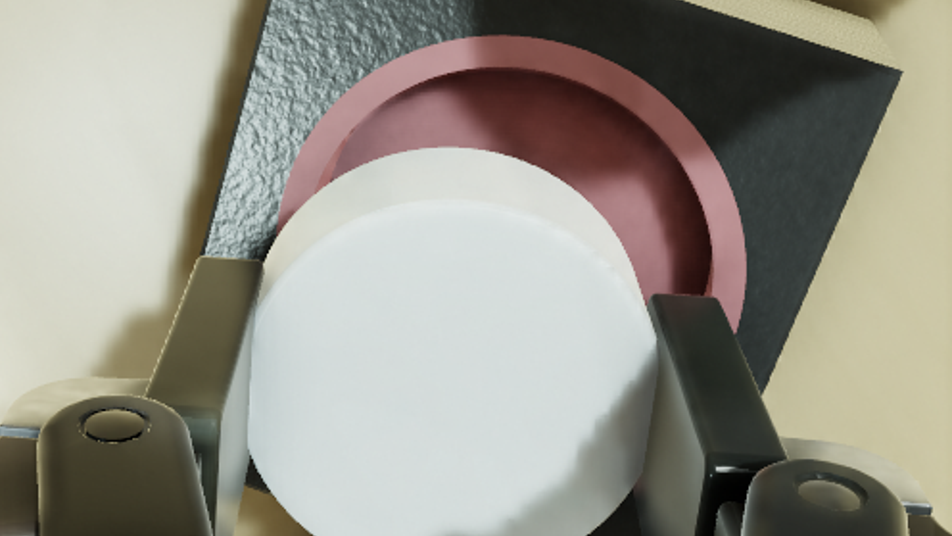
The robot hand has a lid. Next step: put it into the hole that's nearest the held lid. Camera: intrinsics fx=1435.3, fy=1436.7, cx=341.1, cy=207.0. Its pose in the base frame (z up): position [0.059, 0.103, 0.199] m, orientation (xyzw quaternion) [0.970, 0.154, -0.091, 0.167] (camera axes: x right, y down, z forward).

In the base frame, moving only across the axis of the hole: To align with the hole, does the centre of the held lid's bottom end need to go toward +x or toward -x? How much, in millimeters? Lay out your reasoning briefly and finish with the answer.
Move to the right ≈ 3.4 mm, along [1.00, -0.05, 0.00]
Move further from the camera ≈ -3.7 mm, along [-0.05, -1.00, 0.00]
x: 3.4 × 1.0 + -3.7 × -0.05 = 3.6 mm
Answer: +x, 3.6 mm
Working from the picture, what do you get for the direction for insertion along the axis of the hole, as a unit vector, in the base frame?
[0.00, 0.00, -1.00]
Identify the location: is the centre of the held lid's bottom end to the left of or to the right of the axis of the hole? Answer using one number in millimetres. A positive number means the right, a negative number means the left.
-3.4
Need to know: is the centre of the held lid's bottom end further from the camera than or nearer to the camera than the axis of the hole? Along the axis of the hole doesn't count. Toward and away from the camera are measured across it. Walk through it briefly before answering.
Leading end at (445,331), hole at (502,268)
Gap along the axis ≈ 15.9 mm
Pushed straight in, it lands at (466,283)
Its miss has a component of 27.8 px further from the camera
Scale that way ≈ 7.55 px/mm
Offset = 27.8 / 7.55 = 3.7 mm
Answer: further
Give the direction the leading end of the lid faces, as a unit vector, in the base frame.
[-0.19, -0.01, -0.98]
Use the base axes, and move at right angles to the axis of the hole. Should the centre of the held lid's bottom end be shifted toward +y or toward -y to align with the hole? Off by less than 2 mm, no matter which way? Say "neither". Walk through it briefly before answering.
Move to the right ≈ 3.4 mm, along [1.00, -0.05, 0.00]
Move further from the camera ≈ -3.7 mm, along [-0.05, -1.00, 0.00]
y: 3.4 × -0.05 + -3.7 × -1.0 = 3.5 mm
Answer: +y
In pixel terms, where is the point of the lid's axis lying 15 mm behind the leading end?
(448,393)
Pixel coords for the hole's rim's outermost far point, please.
(434,436)
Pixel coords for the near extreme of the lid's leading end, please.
(514,156)
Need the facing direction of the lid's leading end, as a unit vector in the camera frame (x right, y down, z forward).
[0.05, -0.35, 0.94]
